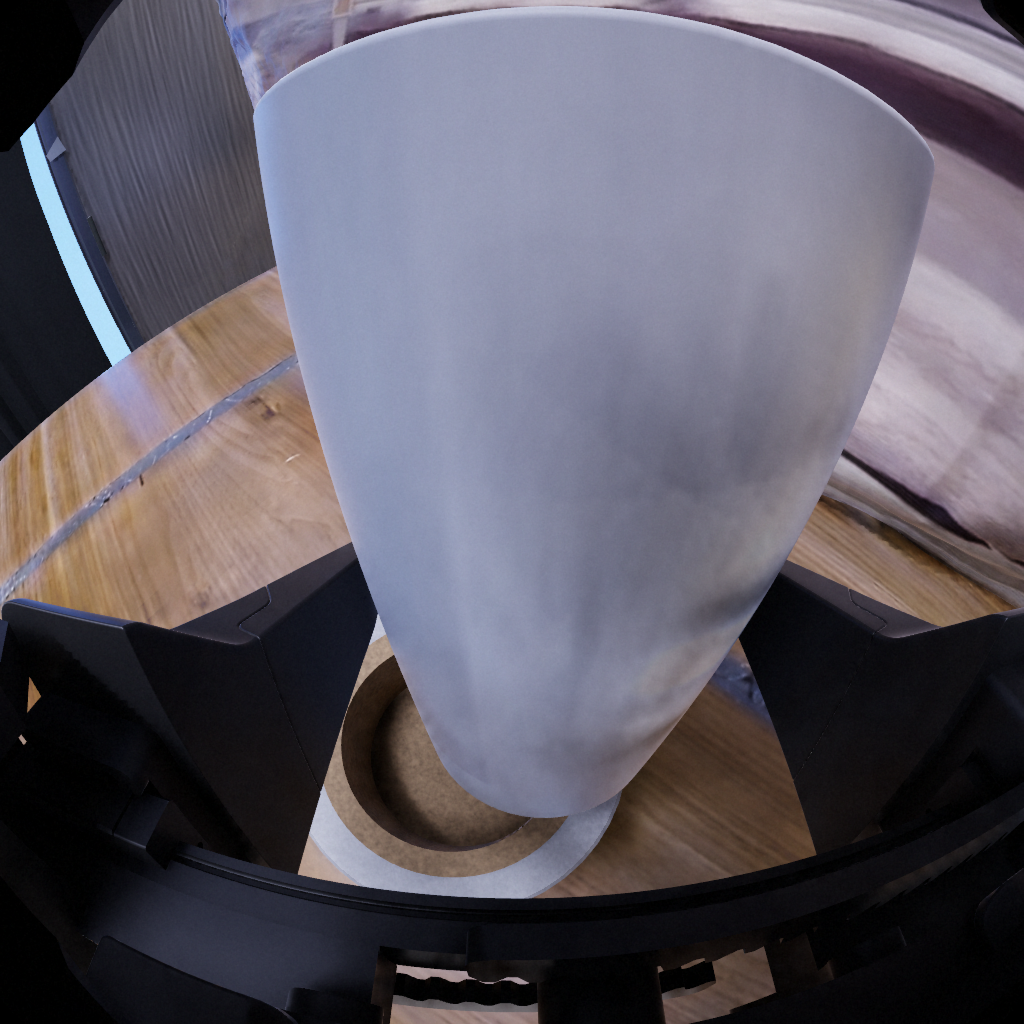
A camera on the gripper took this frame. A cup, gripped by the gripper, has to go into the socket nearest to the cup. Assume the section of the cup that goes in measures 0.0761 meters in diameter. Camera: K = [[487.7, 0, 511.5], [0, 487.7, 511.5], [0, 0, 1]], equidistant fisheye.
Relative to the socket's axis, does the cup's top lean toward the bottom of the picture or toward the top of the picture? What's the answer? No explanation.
up
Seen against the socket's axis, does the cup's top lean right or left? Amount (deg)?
right, 2 deg
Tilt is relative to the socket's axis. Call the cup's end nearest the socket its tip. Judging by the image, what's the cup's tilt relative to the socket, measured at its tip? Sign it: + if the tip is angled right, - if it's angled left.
-2°
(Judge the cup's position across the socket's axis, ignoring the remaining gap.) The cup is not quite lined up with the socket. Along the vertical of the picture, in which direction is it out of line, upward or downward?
Upward
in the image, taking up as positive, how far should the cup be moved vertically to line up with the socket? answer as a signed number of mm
-7.6 mm
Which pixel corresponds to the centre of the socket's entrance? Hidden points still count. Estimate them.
(448, 741)
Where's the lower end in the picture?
(542, 714)
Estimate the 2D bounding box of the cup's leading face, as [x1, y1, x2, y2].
[430, 628, 651, 819]
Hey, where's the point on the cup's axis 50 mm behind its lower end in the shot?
(555, 614)
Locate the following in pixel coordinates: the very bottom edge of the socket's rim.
(444, 851)
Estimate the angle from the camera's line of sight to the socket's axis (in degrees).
12 deg
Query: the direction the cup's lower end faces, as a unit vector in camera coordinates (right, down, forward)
[-0.01, 0.79, 0.61]
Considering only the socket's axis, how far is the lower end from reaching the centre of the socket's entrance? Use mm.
Can't tell exactly from nearly end-on: roughly 0 to 16 mm. A look from the side would help.
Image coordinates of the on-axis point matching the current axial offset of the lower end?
(443, 735)
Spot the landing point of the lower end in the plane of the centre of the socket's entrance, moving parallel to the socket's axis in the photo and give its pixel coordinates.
(541, 721)
